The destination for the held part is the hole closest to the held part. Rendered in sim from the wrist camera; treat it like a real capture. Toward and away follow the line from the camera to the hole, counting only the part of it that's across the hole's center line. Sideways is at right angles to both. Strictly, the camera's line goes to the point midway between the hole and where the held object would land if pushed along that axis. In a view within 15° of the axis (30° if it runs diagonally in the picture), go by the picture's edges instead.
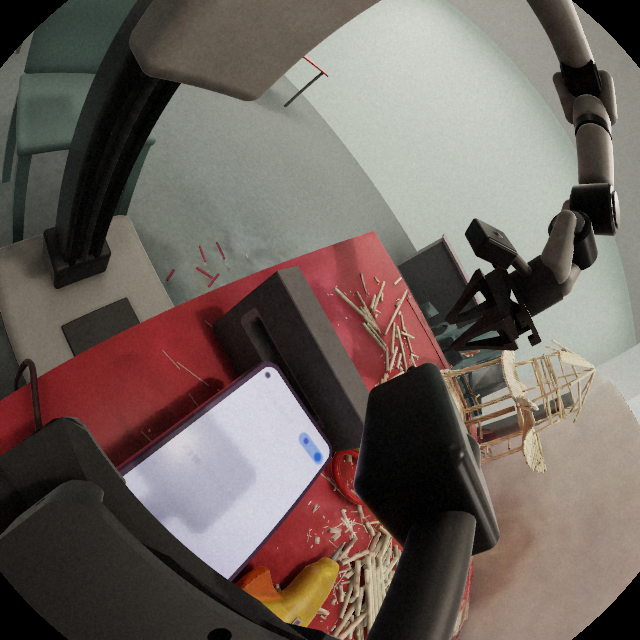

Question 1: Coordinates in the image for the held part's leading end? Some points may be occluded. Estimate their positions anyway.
(299, 408)
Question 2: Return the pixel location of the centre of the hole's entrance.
(280, 373)
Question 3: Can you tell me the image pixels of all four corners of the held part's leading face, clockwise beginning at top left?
(264, 367), (276, 361), (334, 446), (319, 447)
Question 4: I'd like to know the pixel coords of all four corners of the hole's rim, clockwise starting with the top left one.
(243, 325), (258, 315), (320, 421), (302, 425)
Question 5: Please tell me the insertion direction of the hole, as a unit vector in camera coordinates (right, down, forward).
[0.49, -0.28, 0.82]
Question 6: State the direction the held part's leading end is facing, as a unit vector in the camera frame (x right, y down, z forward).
[0.51, -0.38, 0.77]
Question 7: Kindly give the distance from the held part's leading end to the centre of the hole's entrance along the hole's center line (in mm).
7.5 mm
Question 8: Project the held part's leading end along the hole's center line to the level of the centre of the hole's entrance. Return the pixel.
(305, 402)
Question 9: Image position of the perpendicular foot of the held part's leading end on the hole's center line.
(273, 378)
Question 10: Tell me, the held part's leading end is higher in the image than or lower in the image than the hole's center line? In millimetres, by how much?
Lower, 24.6 mm
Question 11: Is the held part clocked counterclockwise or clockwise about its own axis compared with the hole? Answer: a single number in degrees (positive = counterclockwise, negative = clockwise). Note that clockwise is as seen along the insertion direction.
-1.0
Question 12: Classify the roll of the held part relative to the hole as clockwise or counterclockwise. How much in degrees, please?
Clockwise, 1.0 degrees
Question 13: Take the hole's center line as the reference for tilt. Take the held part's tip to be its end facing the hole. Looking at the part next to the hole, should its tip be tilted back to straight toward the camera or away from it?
Its tip should be tilted back away from the camera.
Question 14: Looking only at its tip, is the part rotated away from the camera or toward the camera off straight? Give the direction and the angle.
Toward the camera, 5.7°
